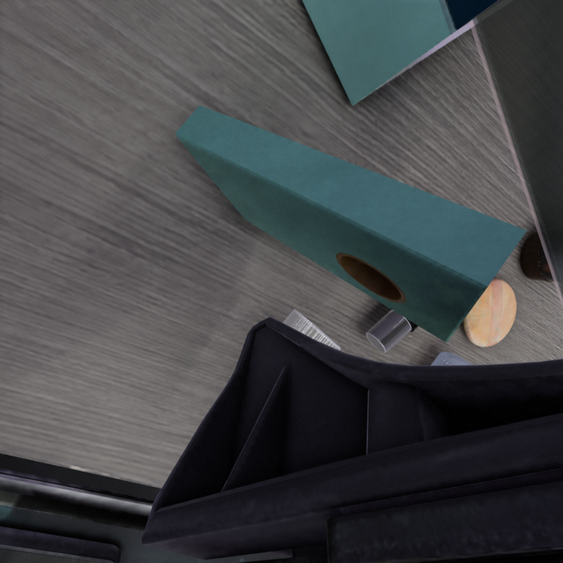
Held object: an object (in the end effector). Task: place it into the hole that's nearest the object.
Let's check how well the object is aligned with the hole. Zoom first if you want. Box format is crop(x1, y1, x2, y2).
crop(270, 220, 440, 390)
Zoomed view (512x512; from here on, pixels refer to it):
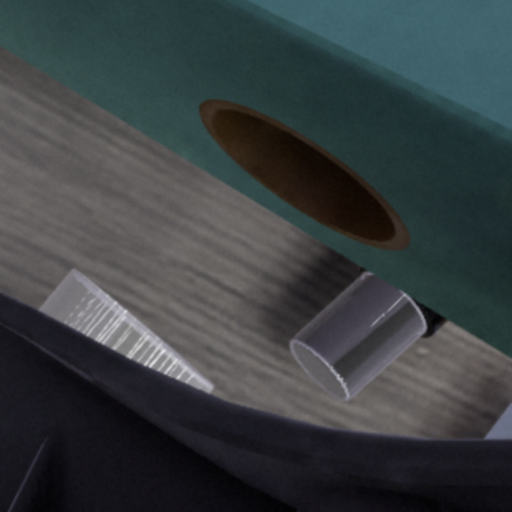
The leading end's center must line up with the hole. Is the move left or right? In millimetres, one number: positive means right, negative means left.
4.9
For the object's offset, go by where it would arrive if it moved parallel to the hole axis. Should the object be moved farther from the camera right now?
No
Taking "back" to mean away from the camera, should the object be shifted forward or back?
forward
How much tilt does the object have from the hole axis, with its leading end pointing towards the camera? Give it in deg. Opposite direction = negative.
3
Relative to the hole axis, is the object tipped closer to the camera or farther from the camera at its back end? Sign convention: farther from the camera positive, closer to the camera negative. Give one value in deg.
3
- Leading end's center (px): [143, 325]
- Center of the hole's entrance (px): [299, 176]
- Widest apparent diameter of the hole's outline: 220 px
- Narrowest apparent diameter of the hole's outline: 57 px
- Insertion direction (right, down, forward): [0.61, -0.79, 0.09]
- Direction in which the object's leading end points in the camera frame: [0.64, -0.77, 0.02]
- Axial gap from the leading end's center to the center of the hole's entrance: 28.4 mm
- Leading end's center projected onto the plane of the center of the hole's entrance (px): [260, 169]
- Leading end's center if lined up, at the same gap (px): [173, 345]
